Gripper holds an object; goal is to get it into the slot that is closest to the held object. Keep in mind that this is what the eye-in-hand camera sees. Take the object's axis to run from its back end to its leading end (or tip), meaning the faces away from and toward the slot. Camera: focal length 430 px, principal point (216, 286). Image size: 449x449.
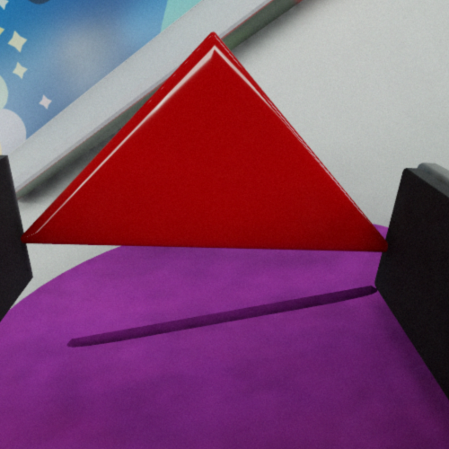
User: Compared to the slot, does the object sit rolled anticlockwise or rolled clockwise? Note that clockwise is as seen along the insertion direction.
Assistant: Clockwise

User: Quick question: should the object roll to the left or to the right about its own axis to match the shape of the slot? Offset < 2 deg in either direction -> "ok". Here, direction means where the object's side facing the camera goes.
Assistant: Right

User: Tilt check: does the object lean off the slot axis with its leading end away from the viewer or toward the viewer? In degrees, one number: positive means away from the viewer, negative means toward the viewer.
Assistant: -9

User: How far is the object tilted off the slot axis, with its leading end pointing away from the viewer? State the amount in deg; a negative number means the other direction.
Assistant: -9

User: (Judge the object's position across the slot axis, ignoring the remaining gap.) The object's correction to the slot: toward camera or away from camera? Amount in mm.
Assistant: Away from camera, 8.2 mm.

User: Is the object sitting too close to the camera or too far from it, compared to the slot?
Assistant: Too close

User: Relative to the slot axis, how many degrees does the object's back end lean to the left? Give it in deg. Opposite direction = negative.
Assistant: -11

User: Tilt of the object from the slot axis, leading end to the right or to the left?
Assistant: Left

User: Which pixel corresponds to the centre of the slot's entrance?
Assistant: (222, 317)

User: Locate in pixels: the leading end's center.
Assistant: (207, 247)

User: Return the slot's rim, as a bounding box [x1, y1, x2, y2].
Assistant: [66, 287, 374, 345]

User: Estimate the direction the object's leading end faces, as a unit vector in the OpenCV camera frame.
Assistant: [-0.03, 0.94, 0.35]

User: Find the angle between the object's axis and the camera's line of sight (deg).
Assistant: 75

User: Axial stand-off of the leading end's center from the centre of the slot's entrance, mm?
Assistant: 24.5 mm

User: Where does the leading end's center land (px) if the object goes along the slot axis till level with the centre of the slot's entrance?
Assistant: (223, 335)
